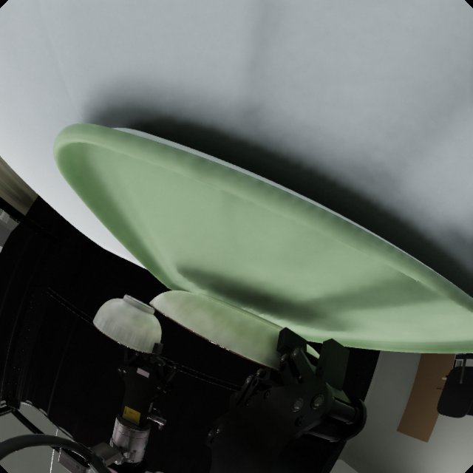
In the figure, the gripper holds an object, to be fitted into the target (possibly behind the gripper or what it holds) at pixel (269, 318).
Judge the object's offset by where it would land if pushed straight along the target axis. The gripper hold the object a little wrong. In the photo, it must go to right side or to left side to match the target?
Right side
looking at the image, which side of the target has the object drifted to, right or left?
left
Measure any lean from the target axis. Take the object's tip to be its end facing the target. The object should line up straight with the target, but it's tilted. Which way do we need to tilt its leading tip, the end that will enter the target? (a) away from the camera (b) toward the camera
b
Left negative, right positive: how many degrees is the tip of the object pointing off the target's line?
4°
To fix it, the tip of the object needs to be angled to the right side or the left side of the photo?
It needs to be angled to the left side.
